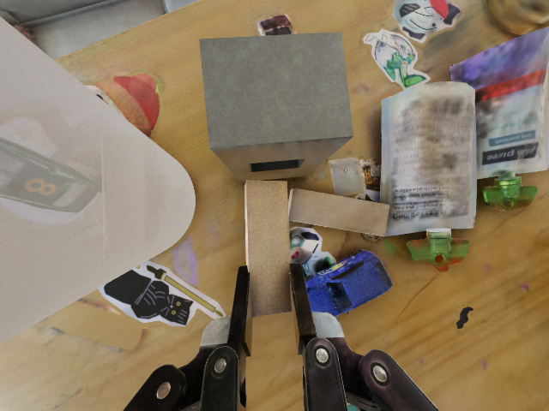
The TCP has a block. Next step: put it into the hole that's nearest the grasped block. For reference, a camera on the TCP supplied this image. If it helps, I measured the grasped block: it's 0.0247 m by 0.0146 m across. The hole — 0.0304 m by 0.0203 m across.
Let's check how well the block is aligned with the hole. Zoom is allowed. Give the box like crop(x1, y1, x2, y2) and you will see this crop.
crop(160, 110, 400, 350)
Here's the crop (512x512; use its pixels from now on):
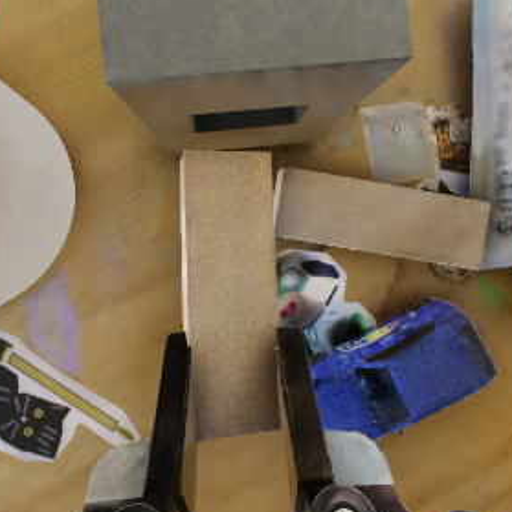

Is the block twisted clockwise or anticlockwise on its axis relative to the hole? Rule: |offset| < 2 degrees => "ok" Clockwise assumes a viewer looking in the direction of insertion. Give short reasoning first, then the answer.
Across its leading end, its midline runs from [181, 155] to [264, 156]
Matched to the hole, that would run from [181, 157] to [266, 155]
So it's rolled about 10° clockwise
Answer: clockwise

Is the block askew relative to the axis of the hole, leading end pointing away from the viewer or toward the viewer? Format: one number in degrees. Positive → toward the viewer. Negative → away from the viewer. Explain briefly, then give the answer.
If it were straight, the block would be seen about 81° from end-on
It's seen about 78° from end-on
Its tail end leans 81 - 78 = 3° toward the viewer, so its leading end points away from the viewer
Answer: -3

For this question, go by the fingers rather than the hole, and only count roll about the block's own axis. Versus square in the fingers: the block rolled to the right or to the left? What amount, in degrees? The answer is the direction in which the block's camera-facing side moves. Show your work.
Across its leading end, its midline runs from [181, 155] to [264, 156]
Square in the fingers, that would run from [181, 157] to [266, 155]
So it's rolled about 12° to the right
Answer: 12 degrees right

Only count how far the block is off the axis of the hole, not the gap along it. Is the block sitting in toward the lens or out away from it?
out
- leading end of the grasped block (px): [224, 156]
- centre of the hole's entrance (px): [247, 120]
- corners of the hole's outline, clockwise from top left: [188, 115], [310, 104], [295, 124], [194, 133]
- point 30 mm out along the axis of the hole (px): [259, 228]
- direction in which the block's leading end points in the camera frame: [-0.04, -1.00, 0.09]
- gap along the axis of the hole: 8.1 mm
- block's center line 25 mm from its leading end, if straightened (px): [232, 240]
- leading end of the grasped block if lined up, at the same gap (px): [250, 149]
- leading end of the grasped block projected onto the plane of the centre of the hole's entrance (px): [221, 129]
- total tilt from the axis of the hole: 5 degrees
